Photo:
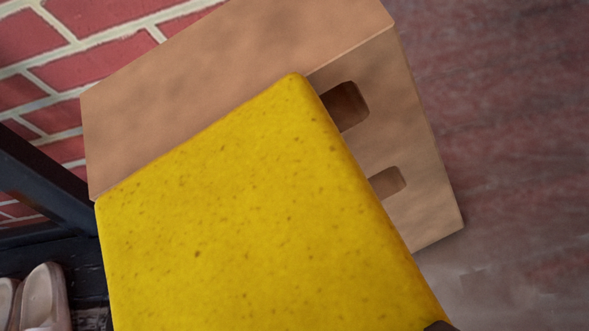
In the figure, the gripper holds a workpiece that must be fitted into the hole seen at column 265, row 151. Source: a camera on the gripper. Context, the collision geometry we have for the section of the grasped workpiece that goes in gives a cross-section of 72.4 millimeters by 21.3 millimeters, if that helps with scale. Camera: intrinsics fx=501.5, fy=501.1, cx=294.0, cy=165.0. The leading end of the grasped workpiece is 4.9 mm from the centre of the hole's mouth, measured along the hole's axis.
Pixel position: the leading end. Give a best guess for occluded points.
(207, 148)

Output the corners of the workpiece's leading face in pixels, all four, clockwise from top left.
(91, 196), (294, 64), (319, 103), (135, 219)

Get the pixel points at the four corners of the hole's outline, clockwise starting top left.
(154, 189), (352, 76), (372, 115), (192, 214)

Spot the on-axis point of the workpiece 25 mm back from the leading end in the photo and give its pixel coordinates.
(231, 214)

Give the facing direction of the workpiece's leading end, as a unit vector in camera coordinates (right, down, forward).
[-0.36, -0.73, 0.58]

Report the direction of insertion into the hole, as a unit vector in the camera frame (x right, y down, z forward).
[-0.31, -0.76, 0.58]

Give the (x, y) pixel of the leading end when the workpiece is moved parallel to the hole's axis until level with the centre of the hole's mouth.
(204, 136)

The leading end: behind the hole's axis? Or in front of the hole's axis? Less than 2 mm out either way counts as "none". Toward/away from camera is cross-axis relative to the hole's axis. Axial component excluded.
in front

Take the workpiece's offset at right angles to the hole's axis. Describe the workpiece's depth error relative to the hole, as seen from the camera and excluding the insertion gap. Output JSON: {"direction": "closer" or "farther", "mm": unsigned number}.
{"direction": "closer", "mm": 16.6}

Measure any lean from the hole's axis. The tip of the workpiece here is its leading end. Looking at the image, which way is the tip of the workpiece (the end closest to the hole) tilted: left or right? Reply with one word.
left

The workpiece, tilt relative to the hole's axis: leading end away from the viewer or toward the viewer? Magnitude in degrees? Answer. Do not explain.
0°
